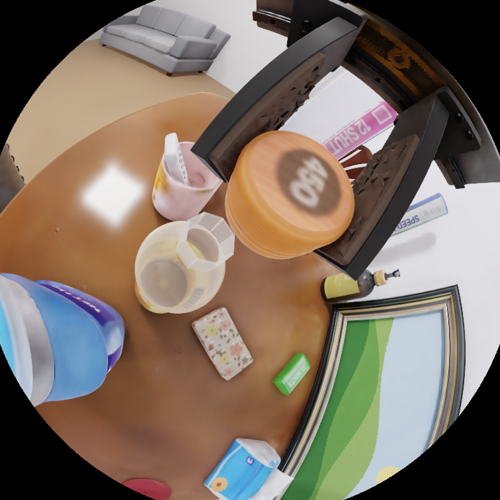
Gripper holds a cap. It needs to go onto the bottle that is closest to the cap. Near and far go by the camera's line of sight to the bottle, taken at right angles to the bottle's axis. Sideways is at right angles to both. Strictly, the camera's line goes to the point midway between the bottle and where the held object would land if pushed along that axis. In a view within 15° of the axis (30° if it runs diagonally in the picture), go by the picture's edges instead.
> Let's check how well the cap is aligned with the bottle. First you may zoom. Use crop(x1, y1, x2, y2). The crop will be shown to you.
crop(160, 110, 370, 320)
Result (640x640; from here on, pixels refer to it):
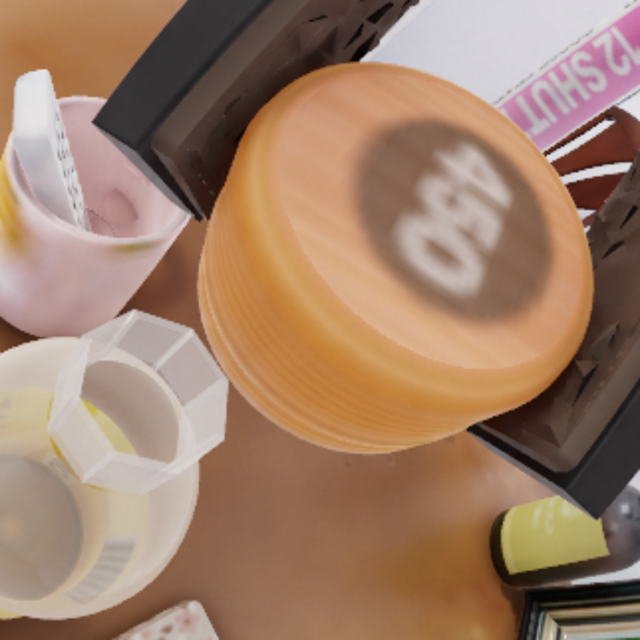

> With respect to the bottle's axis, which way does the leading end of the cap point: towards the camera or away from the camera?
away

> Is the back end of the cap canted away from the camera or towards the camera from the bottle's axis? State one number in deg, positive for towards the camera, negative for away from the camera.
21

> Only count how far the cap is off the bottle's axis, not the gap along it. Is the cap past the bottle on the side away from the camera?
Yes

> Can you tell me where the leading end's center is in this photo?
[356, 297]

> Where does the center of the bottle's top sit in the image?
[154, 388]

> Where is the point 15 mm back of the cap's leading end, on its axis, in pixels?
[426, 226]

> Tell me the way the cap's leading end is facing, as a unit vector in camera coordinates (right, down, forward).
[-0.24, 0.18, 0.96]

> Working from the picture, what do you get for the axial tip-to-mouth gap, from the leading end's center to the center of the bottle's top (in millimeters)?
37.7 mm

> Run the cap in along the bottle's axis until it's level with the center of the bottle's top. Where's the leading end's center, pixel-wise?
[188, 415]

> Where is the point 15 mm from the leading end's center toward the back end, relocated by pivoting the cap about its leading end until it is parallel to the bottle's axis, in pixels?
[470, 220]

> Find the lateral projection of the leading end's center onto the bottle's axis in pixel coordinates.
[308, 252]
